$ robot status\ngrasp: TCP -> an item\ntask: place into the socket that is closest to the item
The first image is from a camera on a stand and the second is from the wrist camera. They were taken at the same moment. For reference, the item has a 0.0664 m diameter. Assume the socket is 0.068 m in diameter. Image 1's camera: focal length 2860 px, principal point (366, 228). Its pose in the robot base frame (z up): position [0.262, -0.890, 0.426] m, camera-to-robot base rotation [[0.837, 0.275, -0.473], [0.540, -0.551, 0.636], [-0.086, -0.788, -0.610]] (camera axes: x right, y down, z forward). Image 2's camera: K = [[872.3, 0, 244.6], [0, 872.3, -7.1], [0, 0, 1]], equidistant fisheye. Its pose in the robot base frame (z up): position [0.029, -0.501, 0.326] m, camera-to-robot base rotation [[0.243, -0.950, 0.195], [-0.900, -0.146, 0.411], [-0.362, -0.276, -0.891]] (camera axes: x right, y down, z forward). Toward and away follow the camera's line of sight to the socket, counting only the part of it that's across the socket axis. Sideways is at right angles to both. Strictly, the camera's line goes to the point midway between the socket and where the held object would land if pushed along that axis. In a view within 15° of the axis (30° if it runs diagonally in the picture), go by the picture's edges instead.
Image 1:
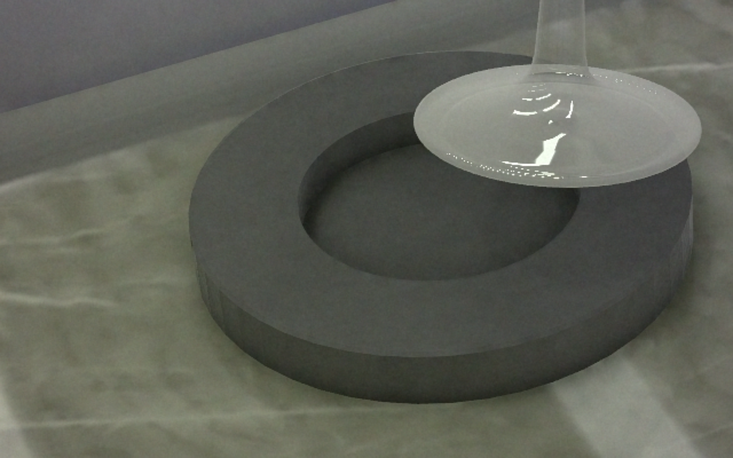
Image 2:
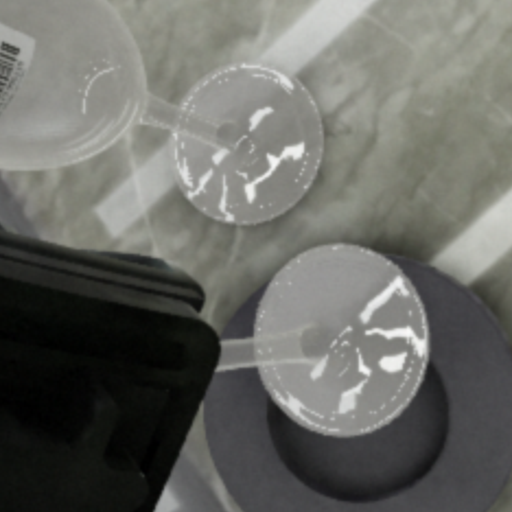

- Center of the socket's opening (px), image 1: (438, 191)
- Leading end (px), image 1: (557, 129)
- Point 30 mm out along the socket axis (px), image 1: (429, 88)
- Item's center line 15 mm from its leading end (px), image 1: (559, 69)
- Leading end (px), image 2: (339, 340)
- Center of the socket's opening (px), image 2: (355, 415)
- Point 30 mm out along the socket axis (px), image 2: (333, 431)
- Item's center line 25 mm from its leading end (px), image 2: (301, 345)
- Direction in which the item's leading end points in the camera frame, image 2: [0.56, 0.27, 0.78]
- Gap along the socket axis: 23 mm
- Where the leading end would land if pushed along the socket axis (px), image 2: (355, 334)
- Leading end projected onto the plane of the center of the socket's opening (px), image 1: (561, 206)
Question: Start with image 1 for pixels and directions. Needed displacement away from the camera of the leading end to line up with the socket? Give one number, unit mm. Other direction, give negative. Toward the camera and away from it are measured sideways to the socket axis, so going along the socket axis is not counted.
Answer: 9
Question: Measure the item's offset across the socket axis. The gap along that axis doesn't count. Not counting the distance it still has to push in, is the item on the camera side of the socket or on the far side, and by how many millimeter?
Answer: On the camera side, 9 mm.
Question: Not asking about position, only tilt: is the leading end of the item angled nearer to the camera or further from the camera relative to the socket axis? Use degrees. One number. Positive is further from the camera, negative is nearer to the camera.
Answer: -12
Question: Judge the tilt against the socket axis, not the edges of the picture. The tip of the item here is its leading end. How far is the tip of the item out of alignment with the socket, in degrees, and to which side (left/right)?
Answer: 6 degrees, left
